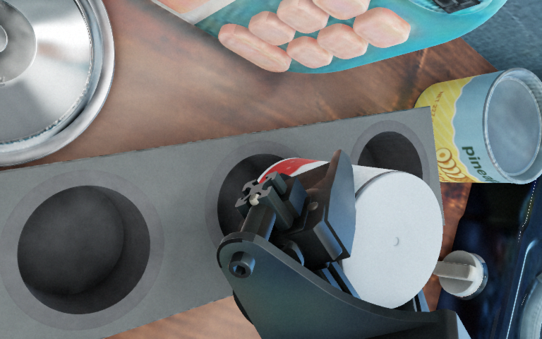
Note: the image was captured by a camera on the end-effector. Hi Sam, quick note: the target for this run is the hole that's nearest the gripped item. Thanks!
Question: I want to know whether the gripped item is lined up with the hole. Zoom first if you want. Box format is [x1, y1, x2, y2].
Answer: [120, 29, 430, 339]
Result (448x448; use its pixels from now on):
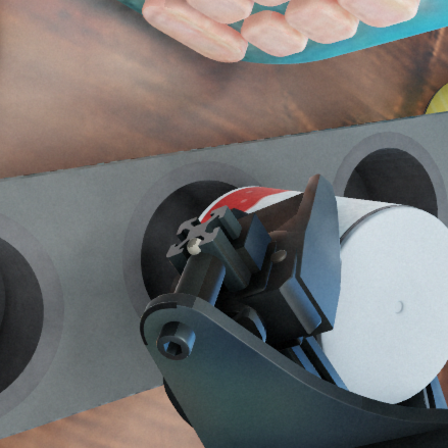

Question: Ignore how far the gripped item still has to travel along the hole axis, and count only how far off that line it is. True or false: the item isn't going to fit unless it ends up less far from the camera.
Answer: True

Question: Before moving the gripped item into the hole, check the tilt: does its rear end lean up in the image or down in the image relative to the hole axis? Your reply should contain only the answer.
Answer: down

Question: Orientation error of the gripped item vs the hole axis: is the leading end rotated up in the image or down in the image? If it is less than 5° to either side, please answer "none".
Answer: up

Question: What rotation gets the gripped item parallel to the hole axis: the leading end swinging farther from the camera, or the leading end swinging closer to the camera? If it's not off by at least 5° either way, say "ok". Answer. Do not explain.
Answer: ok
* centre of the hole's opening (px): (210, 256)
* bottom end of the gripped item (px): (247, 262)
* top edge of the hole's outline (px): (217, 180)
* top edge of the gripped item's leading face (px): (259, 186)
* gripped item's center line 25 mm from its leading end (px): (301, 278)
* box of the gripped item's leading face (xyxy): [180, 185, 307, 337]
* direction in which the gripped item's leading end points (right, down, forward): [-0.53, -0.10, 0.85]
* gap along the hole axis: 13.5 mm
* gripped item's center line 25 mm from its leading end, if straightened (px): (301, 267)
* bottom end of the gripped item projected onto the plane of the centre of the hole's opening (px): (222, 259)
